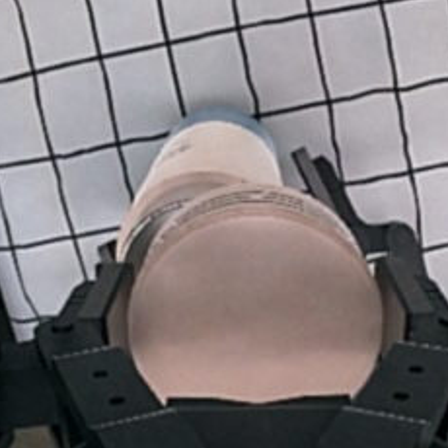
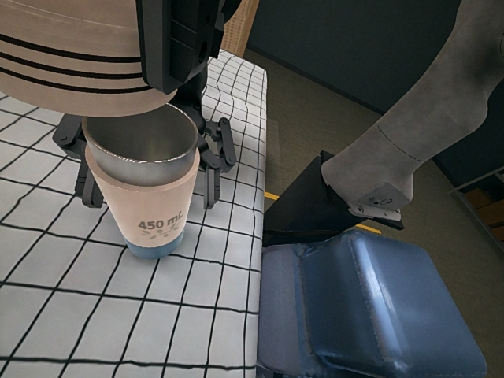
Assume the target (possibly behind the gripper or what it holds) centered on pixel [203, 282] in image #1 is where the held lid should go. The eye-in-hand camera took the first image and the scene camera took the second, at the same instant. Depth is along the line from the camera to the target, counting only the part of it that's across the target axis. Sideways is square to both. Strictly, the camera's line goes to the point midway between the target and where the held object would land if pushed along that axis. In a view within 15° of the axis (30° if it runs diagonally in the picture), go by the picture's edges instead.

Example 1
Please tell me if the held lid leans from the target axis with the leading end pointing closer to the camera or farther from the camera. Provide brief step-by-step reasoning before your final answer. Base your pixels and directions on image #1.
If it were straight, the held lid would be seen about 24° from end-on
It's seen about 21° from end-on
Its back end leans 24 - 21 = 3° closer to the camera, so its leading end points farther from the camera
Answer: Farther
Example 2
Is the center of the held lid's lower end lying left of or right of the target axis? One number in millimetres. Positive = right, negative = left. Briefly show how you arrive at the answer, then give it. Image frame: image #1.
Leading end at (254, 293), target at (203, 282)
Gap along the axis ≈ 25.9 mm
Pushed straight on, it lands at (252, 260)
Its miss has a component of 48.6 px right
Scale that way ≈ 3.19 px/mm
Offset = 48.6 / 3.19 = 15.2 mm
Answer: 15.2
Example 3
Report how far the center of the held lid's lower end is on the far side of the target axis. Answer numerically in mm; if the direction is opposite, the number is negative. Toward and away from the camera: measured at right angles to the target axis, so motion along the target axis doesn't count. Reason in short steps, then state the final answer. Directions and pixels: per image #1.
Image #1: leading end at (254, 293), target at (203, 282)
Image #2: leading end at (94, 64), target at (147, 125)
Let g be the gap along the axis, d the offset away from image #1's camera, and s the offset to the right in image #1
s ≈ 15.2 mm
In image #1 it looks 1.4 mm out along the axis: 0.39 g + 0.92 d - 0.08 s = 1.4
In image #2 it looks 22.1 mm out along the axis: 0.78 g + 0.49 d + 0.4 s = 22.1
Solving: g = 25.6 mm, d = -8.0 mm
Answer: -8.0
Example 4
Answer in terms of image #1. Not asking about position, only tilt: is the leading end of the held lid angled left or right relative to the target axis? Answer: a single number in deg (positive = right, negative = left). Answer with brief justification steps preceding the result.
Leading end at (254, 293)
20 mm back along its center line: (255, 322)
If it were straight, that would be at (255, 325)
The difference has a component of 0.6 px left
At about 3.98 px/mm, that's 0.6 / 3.98 = 0.2 mm
Its back end leans asin(0.2 / 20) = 1° that way, so its leading end points right
Answer: 1
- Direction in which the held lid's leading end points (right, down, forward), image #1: [0.00, -0.17, 0.99]
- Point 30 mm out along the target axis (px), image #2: (142, 68)
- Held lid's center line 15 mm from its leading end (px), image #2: (80, 18)
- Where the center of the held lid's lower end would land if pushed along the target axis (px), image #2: (109, 117)
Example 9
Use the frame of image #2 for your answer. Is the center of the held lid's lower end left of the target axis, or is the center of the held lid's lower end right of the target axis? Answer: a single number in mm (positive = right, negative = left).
-16.6
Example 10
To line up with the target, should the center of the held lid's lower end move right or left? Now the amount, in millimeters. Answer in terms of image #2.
Right, 16.6 mm
